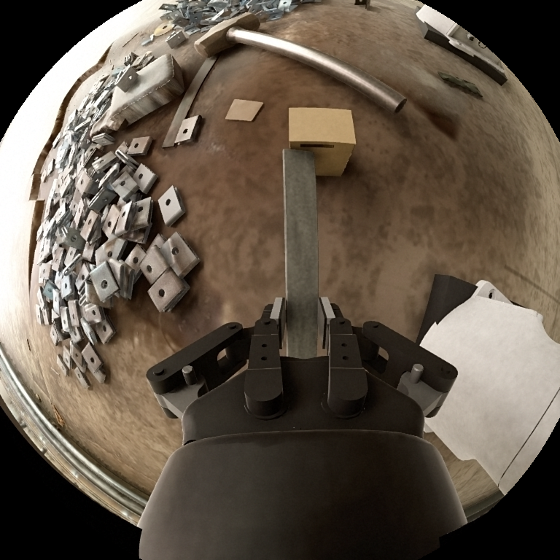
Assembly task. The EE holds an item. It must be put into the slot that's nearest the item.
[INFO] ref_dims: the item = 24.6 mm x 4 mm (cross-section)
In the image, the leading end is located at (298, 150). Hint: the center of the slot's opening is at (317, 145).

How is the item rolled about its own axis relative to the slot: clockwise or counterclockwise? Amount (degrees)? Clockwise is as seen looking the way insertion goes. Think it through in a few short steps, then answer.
Across its leading end, its midline runs from (282, 149) to (313, 152)
Matched to the slot, that would run from (282, 151) to (314, 150)
So it's rolled about 17° clockwise
So: 17 degrees clockwise
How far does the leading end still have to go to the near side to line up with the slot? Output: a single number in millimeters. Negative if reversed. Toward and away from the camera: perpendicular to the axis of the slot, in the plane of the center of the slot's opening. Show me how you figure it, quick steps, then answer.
Leading end at (298, 150), slot at (317, 145)
Gap along the axis ≈ 1.6 mm
Pushed straight in, it lands at (298, 149)
Its miss has a component of 3.3 px to the far side
Scale that way ≈ 0.64 px/mm
Offset = 3.3 / 0.64 = 5.2 mm
So: 5.2
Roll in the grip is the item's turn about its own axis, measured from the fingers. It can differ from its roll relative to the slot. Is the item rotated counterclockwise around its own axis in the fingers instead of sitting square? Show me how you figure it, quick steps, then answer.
Across its leading end, its midline runs from (282, 149) to (313, 152)
Square in the fingers, that would run from (282, 151) to (314, 150)
So it's rolled about 16° clockwise
So: no
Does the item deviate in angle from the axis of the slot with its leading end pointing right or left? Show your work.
Leading end at (298, 150)
50 mm back along its center line: (301, 211)
If it were straight, that would be at (299, 211)
The difference has a component of 1.8 px right
At about 1.38 px/mm, that's 1.8 / 1.38 = 1.3 mm
Its rear end leans asin(1.3 / 50) = 1° that way, so its leading end points left
So: left
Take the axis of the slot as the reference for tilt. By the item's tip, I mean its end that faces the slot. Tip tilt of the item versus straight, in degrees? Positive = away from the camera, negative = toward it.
-3°
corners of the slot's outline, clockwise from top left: (300, 144), (334, 145), (333, 148), (300, 147)
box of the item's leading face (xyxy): [282, 148, 314, 153]
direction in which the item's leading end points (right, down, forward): [-0.02, -0.99, -0.12]
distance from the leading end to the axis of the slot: 15.2 mm
